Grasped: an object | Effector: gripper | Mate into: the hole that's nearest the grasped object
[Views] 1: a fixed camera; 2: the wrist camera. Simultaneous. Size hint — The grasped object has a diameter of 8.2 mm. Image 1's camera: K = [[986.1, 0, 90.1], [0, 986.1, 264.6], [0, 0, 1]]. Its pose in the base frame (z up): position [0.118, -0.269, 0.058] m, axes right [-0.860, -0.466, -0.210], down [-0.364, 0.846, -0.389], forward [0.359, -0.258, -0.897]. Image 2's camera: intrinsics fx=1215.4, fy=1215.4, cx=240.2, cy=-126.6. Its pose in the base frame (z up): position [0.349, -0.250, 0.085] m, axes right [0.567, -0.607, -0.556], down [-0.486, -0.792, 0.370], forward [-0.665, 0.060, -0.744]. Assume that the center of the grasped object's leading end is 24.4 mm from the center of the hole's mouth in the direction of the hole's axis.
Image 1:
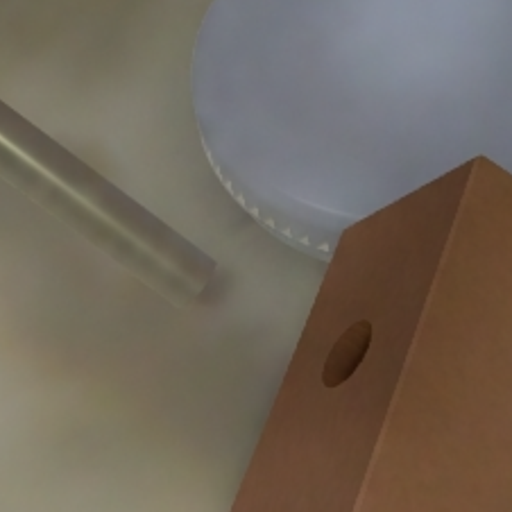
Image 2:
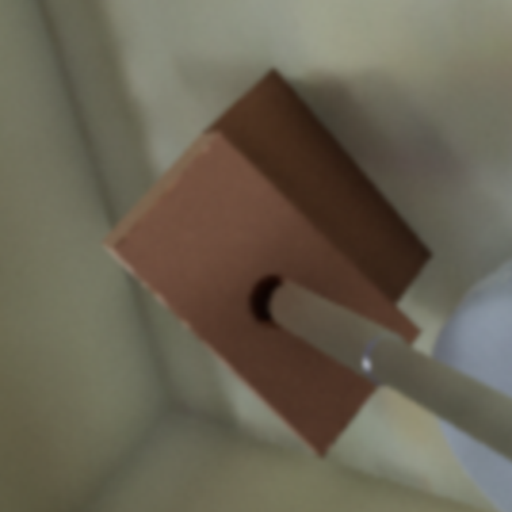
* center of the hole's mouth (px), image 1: (346, 353)
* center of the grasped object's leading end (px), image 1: (197, 285)
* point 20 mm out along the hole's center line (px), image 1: (230, 282)
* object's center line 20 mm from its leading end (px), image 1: (80, 198)
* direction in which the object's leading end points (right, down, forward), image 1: [0.80, 0.59, 0.10]
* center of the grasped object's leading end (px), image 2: (289, 305)
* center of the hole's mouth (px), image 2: (274, 301)
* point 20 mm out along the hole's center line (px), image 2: (297, 311)
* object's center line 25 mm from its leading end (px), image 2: (333, 329)
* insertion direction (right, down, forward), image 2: [-0.21, 0.23, 0.95]
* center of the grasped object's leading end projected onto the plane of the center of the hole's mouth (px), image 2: (261, 293)
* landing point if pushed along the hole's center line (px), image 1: (341, 372)

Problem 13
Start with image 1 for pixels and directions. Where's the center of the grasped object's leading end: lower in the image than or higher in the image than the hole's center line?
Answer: lower

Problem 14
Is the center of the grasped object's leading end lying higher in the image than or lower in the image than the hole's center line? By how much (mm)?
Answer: 3 mm lower

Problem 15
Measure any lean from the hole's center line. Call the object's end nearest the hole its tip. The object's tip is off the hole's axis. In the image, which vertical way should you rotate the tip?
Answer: Up

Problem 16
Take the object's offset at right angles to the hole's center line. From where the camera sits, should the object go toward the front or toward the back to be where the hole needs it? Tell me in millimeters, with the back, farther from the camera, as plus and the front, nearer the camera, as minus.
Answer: +2 mm

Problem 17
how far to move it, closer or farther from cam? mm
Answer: farther, 2 mm

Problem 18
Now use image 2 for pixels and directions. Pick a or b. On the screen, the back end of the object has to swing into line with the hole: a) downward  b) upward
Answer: b

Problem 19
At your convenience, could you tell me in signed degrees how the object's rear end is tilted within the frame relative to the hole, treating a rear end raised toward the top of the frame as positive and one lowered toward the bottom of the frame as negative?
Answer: -4°
